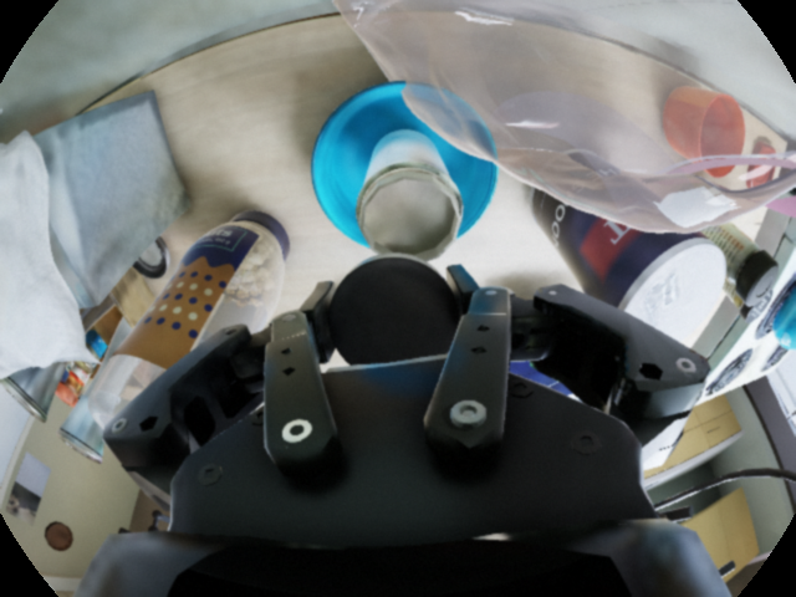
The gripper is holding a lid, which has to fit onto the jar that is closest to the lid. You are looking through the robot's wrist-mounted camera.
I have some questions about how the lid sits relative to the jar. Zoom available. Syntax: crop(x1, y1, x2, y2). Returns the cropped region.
crop(240, 160, 540, 460)
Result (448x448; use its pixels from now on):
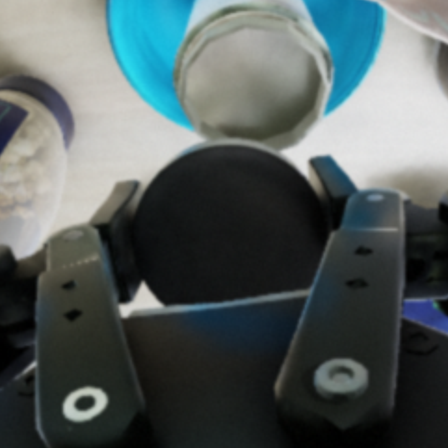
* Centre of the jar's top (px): [254, 94]
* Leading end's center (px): [230, 229]
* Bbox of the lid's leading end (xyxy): [139, 137, 320, 310]
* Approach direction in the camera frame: [0.00, -0.66, 0.75]
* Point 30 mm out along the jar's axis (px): [259, 153]
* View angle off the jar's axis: 27°
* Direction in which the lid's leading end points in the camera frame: [0.00, -0.26, 0.97]
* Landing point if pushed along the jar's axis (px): [231, 167]
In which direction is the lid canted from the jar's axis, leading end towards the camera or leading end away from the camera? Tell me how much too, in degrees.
Away, 26°
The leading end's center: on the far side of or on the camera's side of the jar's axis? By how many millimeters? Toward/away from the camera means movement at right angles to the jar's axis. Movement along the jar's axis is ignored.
Far side, 25.7 mm
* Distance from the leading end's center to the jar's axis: 26.9 mm
